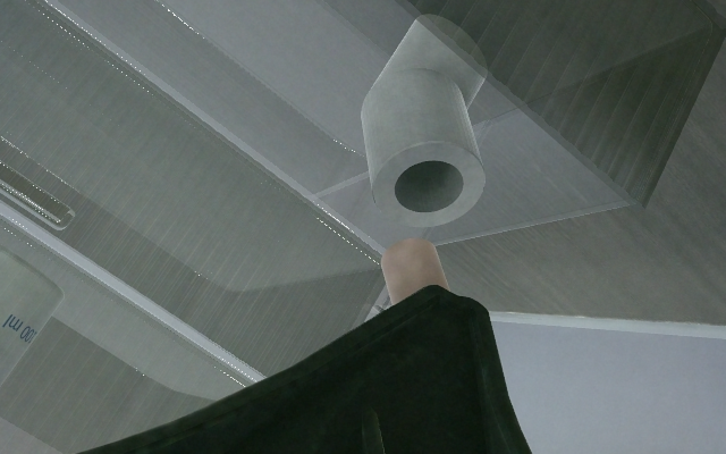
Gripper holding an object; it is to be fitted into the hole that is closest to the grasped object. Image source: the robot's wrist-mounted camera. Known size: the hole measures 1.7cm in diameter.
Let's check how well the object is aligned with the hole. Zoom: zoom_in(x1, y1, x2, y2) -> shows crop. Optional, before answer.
zoom_in(280, 60, 510, 290)
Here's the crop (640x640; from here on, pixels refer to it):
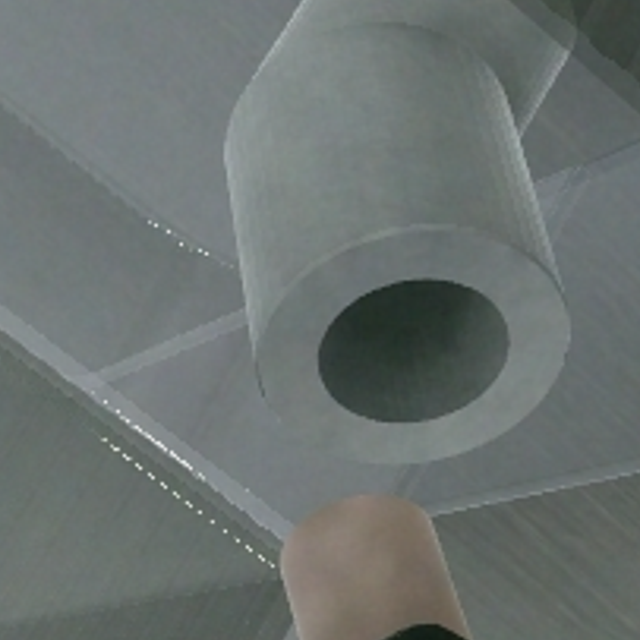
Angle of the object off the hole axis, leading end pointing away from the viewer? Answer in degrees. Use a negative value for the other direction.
-3.4
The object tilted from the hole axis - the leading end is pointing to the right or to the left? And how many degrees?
5.5° left
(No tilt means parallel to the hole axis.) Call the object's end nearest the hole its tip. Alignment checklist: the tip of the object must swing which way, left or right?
right
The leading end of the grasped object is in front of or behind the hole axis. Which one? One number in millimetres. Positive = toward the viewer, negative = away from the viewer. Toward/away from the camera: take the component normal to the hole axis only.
7.6
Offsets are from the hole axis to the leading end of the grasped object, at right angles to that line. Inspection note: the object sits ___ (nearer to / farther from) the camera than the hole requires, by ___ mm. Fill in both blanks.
Nearer to, 7.6 mm
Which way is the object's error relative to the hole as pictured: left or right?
Left
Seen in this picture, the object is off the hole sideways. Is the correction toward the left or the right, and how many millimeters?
Toward the right, 7.7 mm
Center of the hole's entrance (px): [413, 353]
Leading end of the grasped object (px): [356, 548]
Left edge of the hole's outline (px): [318, 372]
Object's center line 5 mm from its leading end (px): [371, 597]
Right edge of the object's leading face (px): [433, 527]
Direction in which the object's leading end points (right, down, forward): [-0.19, -0.72, 0.67]
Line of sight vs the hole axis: 42.9°
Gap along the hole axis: 28.6 mm
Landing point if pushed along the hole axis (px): [314, 306]
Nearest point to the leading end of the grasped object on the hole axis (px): [466, 593]
